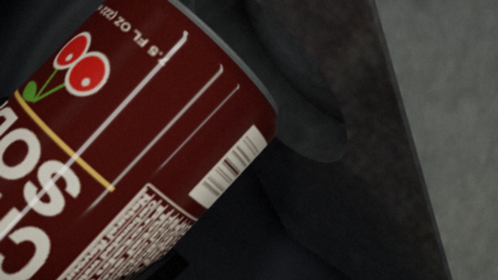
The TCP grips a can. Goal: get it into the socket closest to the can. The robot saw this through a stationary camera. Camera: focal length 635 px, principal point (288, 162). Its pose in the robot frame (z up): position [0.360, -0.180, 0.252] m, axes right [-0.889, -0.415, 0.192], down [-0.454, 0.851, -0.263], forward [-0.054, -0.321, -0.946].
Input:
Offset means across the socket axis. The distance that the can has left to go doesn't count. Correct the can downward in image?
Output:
Yes
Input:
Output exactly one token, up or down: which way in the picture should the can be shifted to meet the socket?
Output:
down
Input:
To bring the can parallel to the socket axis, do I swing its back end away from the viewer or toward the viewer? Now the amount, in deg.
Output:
toward, 12 degrees
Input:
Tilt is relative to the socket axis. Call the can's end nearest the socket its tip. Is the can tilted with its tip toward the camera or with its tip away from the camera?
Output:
It's tilted 12° with its tip toward the camera.
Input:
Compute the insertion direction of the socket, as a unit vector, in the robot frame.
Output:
[-0.36, -0.93, 0.00]
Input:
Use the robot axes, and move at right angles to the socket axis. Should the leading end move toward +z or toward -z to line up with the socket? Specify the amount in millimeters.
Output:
-z, 0.6 mm
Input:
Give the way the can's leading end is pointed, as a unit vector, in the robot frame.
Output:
[-0.27, -0.93, 0.23]
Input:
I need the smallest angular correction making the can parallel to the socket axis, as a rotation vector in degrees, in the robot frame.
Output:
[12, -5, -5]
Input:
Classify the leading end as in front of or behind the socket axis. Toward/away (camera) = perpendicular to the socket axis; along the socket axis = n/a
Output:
behind
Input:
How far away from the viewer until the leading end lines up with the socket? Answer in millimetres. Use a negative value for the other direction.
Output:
-3.3
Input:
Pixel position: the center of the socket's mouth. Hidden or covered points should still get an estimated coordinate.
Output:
(267, 79)
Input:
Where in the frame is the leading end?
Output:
(213, 50)
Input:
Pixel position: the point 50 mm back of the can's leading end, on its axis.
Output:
(86, 182)
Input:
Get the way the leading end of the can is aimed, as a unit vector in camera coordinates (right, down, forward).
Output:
[0.67, -0.73, 0.10]
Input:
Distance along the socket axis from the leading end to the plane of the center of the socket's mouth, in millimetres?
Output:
6.2 mm
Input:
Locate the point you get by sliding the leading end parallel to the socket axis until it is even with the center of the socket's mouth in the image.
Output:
(229, 37)
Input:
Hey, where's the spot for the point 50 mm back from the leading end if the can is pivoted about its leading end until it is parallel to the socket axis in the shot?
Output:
(65, 163)
